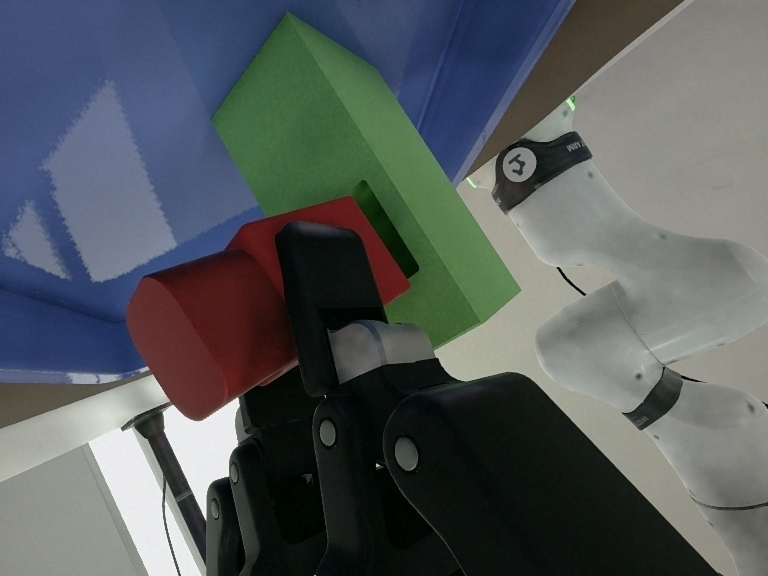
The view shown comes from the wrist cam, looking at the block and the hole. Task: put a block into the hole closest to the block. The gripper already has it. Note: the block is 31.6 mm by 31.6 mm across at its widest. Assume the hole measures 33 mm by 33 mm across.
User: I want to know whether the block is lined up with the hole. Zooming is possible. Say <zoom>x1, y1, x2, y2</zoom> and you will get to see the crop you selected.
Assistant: <zoom>70, 70, 460, 460</zoom>
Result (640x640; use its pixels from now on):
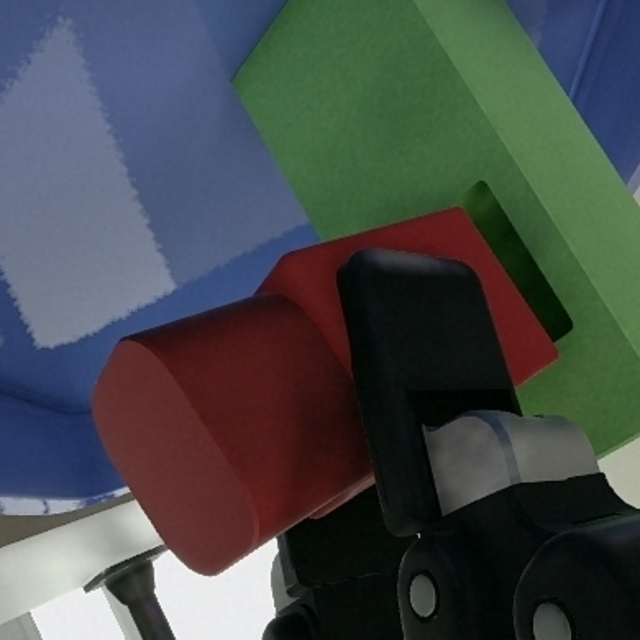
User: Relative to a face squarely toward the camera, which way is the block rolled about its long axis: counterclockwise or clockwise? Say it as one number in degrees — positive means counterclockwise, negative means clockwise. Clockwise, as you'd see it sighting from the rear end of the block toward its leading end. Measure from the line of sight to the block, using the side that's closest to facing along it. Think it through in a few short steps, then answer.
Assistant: Across its leading end, its midline runs from [412, 252] to [506, 393]
Square to the camera, that would run from [420, 245] to [496, 398]
So it's rolled about 10° counterclockwise
So: +10
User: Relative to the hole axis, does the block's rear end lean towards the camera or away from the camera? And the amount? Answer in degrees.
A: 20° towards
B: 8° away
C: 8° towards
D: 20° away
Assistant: B
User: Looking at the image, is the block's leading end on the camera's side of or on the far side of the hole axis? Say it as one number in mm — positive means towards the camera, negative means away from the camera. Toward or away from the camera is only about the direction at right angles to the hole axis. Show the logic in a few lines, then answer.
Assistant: Leading end at [458, 322], hole at [467, 300]
Gap along the axis ≈ 5.5 mm
Pushed straight in, it lands at [474, 319]
Its miss has a component of 4.3 px towards the camera
Scale that way ≈ 4.35 px/mm
Offset = 4.3 / 4.35 = 1.0 mm
So: +1.0
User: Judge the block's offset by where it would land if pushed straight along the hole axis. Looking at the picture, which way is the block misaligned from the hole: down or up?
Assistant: Down
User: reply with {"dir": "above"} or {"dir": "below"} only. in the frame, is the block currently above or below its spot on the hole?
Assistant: {"dir": "below"}
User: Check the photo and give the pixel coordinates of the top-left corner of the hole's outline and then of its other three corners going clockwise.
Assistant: [373, 277], [482, 176], [576, 327], [452, 413]
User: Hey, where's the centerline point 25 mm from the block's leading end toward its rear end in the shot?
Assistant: [360, 370]
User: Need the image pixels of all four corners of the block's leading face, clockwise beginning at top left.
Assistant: [460, 202], [563, 355], [457, 424], [371, 294]
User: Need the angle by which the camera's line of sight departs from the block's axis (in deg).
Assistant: 43
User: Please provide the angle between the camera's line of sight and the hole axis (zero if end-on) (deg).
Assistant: 33
